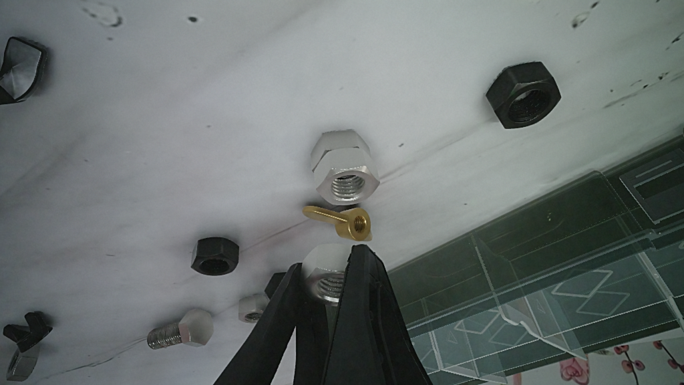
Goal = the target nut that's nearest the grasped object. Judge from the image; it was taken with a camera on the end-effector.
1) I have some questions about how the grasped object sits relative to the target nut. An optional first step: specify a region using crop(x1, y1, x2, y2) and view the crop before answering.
crop(190, 170, 390, 370)
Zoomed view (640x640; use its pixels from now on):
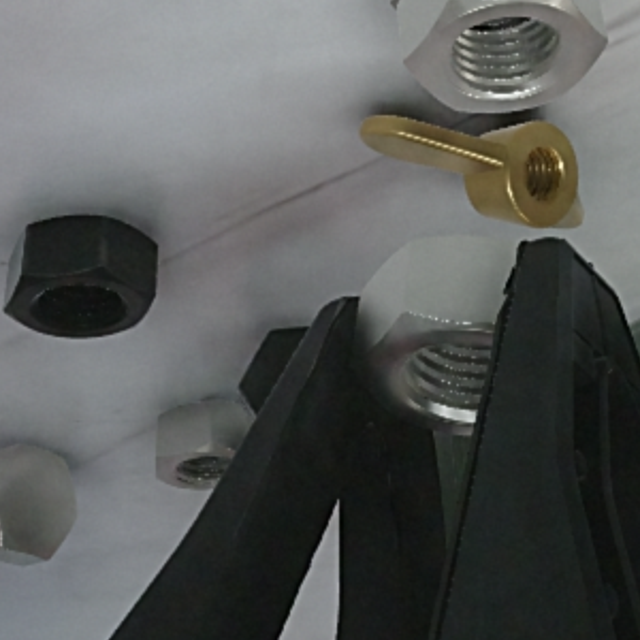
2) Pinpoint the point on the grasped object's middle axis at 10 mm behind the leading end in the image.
(467, 369)
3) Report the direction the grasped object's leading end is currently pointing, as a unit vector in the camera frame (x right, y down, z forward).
[0.06, -0.71, 0.70]
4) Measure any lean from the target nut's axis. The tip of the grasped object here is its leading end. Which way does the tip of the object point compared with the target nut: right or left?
Right
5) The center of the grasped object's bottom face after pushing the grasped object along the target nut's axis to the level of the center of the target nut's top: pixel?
(447, 96)
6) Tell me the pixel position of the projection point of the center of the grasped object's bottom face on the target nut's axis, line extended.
(544, 260)
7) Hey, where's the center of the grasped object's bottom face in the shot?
(474, 294)
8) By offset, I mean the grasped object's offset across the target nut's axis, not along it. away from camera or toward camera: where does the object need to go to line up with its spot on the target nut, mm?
toward camera, 5.4 mm
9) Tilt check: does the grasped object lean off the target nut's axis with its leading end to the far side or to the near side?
far side
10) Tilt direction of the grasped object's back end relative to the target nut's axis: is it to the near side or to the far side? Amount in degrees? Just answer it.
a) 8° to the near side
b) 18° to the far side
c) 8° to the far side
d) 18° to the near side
a
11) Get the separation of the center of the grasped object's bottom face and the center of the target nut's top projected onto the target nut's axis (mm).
29.3 mm
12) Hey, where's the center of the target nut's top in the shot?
(509, 60)
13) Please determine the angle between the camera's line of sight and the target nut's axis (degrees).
52°
